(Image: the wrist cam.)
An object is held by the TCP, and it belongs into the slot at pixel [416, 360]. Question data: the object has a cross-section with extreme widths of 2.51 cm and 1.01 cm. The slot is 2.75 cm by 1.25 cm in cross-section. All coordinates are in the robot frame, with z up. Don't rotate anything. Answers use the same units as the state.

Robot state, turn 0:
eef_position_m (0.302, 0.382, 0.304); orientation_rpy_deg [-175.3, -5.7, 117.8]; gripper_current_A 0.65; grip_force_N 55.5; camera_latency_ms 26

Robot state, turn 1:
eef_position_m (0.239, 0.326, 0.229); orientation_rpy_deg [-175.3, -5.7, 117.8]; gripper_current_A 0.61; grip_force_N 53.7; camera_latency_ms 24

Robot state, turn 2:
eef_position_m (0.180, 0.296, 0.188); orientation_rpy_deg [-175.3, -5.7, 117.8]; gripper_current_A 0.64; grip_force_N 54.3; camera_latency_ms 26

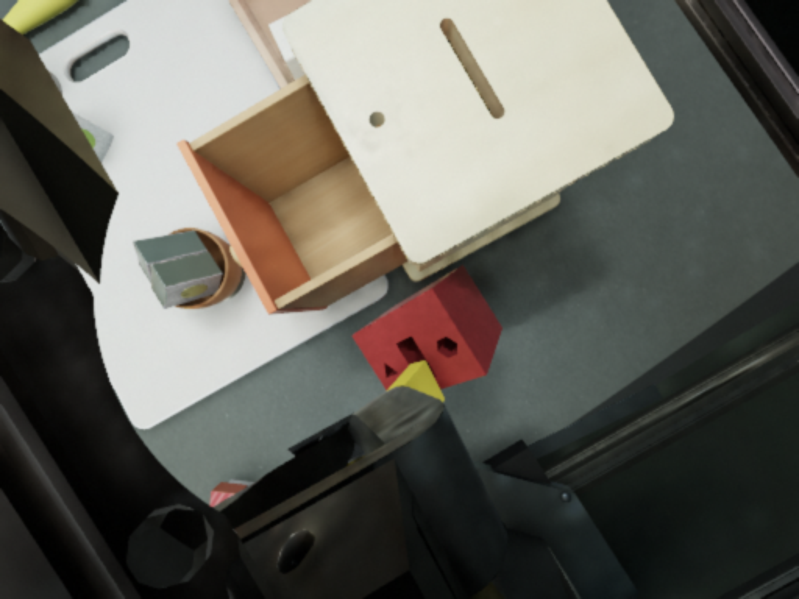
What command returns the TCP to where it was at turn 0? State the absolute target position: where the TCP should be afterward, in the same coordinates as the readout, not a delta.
(0.302, 0.382, 0.304)
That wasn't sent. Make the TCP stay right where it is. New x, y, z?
(0.180, 0.296, 0.188)
